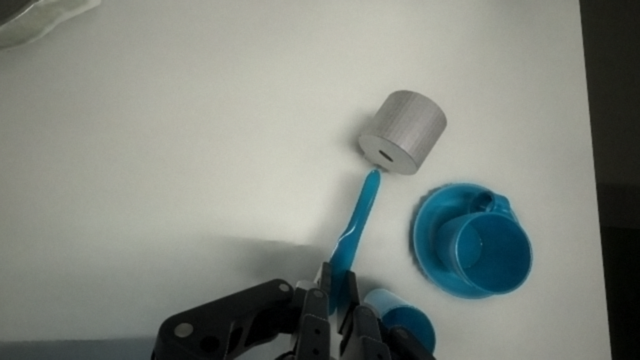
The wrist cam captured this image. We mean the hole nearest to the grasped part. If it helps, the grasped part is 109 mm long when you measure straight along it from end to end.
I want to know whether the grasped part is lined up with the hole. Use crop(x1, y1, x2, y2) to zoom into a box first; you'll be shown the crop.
crop(310, 130, 420, 240)
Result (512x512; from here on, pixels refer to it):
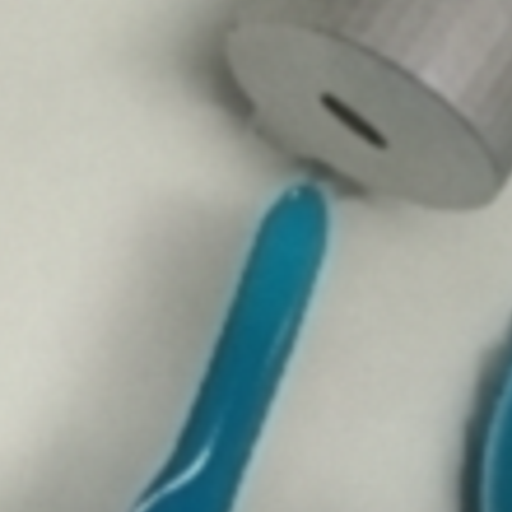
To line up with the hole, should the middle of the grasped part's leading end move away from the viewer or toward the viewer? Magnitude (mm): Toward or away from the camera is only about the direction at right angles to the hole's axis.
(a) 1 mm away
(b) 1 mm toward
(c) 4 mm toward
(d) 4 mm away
d
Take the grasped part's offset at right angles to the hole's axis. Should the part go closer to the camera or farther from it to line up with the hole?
Farther
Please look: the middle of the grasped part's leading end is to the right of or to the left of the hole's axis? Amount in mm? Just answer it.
0 mm
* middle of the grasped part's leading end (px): (311, 188)
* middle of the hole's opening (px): (353, 121)
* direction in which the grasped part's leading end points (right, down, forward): [0.38, -0.91, 0.18]
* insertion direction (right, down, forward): [0.58, -0.80, 0.14]
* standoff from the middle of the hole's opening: 15 mm
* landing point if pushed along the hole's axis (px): (360, 115)
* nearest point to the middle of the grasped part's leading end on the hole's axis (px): (305, 192)
